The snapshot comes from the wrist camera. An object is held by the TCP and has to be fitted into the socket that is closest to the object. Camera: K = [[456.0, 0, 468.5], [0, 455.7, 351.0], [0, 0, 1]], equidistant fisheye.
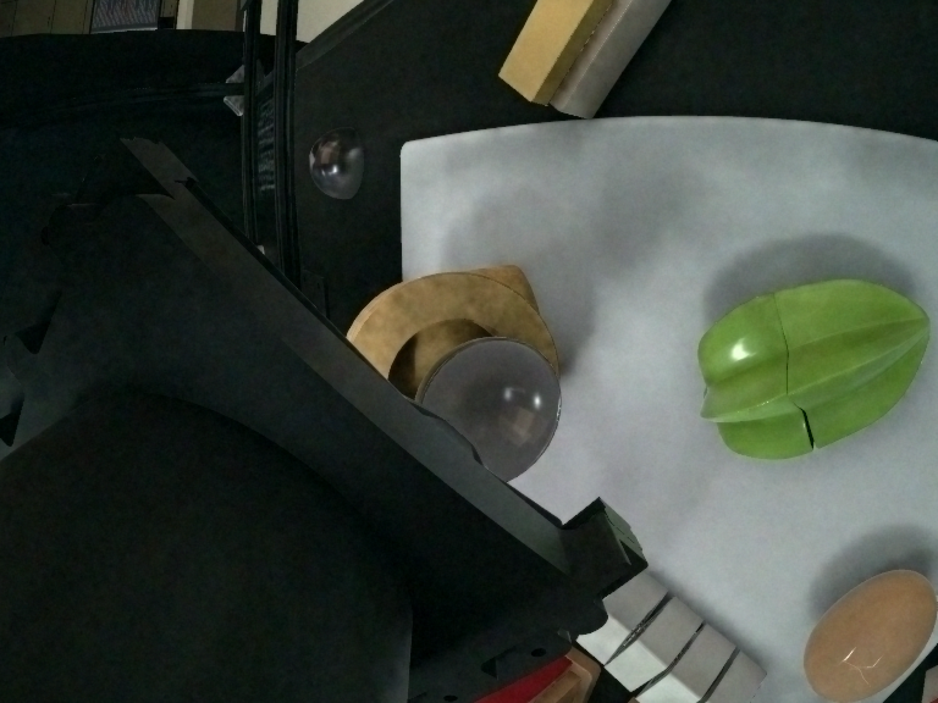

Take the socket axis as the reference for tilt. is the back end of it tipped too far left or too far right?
right
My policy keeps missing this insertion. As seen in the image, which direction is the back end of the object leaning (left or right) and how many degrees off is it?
Right, 5 degrees
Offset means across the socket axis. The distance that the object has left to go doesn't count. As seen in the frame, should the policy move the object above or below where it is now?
Above
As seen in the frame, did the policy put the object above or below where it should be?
Below
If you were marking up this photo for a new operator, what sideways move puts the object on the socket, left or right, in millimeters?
Left, 2.2 mm
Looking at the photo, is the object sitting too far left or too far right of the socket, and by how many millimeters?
Too far right, 2.2 mm
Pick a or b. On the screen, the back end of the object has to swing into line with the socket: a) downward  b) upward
b
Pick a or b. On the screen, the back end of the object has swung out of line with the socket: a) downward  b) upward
a
